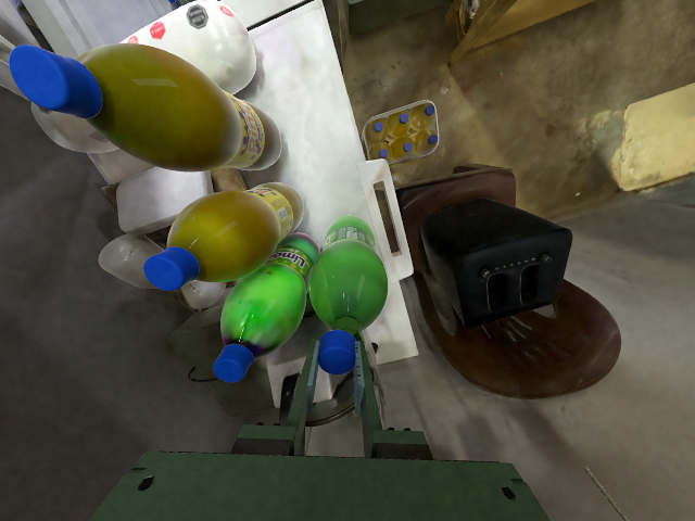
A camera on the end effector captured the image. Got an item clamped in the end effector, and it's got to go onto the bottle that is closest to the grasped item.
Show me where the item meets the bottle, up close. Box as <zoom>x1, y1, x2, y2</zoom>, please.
<zoom>270, 290, 380, 400</zoom>
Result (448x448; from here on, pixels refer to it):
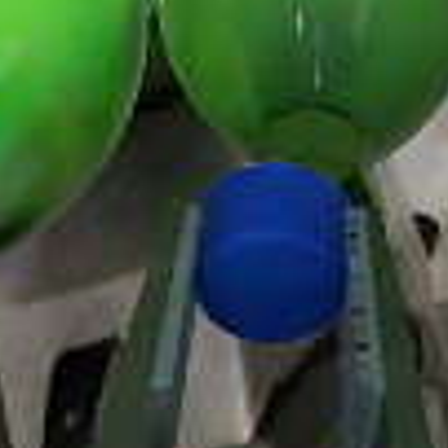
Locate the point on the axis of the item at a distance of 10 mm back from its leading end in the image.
x=273, y=258
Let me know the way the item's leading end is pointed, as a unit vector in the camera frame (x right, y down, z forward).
[0.00, -0.40, 0.92]
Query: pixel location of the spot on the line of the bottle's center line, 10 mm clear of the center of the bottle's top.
x=312, y=234
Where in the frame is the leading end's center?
x=275, y=221
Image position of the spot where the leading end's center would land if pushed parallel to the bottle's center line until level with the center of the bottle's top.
x=276, y=205
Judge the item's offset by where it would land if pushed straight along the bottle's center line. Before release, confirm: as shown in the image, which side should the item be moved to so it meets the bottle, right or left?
Right
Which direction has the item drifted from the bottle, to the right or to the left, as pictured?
It has drifted to the left.
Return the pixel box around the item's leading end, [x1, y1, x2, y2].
[198, 161, 351, 277]
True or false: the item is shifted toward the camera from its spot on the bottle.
False
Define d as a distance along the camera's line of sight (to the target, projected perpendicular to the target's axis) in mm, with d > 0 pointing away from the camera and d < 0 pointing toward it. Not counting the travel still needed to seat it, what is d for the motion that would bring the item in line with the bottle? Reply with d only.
-2.0
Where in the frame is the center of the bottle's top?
x=313, y=199
